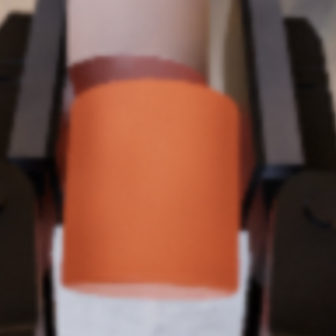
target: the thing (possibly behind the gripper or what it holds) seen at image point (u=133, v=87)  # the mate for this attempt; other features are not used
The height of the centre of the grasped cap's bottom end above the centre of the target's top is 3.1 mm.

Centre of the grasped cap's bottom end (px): (154, 113)
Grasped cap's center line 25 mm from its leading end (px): (149, 268)
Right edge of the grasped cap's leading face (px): (237, 115)
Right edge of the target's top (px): (208, 91)
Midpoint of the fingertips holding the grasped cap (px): (155, 46)
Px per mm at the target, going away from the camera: 2.5
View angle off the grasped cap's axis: 69°
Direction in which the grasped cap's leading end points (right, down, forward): [0.04, -0.95, 0.31]
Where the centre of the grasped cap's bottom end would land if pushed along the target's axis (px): (154, 95)
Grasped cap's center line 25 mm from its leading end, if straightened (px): (146, 267)
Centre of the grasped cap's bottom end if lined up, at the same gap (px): (132, 105)

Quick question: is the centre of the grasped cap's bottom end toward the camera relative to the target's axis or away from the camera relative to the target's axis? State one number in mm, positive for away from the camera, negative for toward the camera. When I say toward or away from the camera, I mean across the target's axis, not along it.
2.8

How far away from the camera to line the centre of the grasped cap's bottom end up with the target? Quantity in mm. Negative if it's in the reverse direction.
-2.8

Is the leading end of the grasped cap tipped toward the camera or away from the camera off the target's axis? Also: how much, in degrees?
0°

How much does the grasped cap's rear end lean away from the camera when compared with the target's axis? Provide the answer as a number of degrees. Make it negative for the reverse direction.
0
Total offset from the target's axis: 4.5 mm
